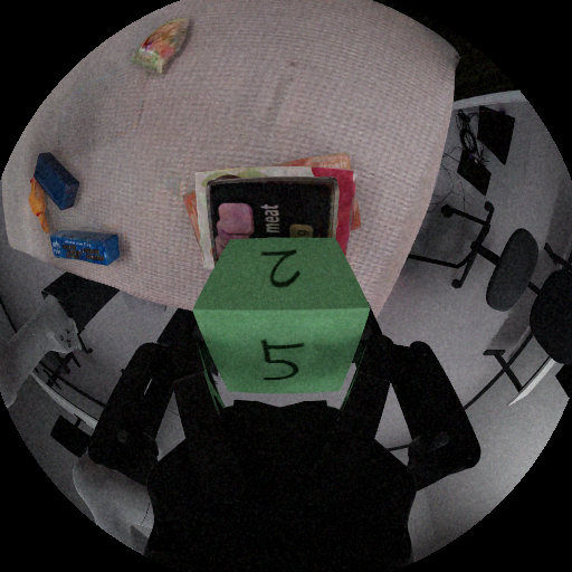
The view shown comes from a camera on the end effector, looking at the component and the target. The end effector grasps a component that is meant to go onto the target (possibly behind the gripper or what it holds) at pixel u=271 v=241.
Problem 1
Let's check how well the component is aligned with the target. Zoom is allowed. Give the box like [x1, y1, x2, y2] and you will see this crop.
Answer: [100, 110, 420, 430]
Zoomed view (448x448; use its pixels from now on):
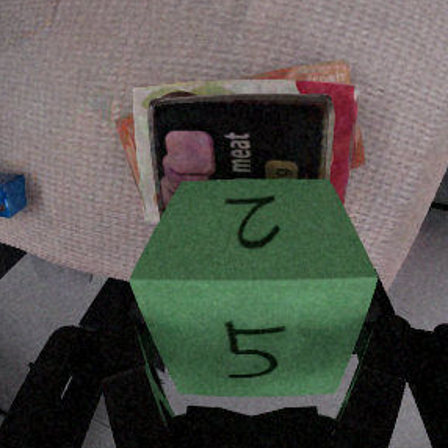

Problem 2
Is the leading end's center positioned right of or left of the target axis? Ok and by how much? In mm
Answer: 12 mm right

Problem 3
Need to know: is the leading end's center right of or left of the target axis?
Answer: Right

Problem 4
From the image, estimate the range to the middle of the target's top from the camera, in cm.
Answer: 14.7 cm

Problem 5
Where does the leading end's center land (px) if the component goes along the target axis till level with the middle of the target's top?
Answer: [256, 235]

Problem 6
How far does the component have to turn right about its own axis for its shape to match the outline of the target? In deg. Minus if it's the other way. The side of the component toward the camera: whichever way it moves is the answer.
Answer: 1

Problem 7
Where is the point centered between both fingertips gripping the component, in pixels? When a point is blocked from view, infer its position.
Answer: [255, 268]

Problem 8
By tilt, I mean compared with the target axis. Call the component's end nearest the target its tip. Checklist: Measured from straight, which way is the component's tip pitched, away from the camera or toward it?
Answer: The tip is pitched 5° toward the camera.

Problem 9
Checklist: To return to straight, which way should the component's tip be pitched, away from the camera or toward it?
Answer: The tip should be pitched 5° away from the camera.

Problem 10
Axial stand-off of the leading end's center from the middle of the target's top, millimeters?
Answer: 6 mm

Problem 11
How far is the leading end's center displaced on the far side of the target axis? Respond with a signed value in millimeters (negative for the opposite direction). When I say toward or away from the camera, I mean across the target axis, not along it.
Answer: 27

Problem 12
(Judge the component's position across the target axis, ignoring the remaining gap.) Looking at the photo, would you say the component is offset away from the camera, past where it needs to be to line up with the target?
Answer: Yes

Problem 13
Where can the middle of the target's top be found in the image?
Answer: [239, 184]

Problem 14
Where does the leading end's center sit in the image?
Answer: [256, 240]
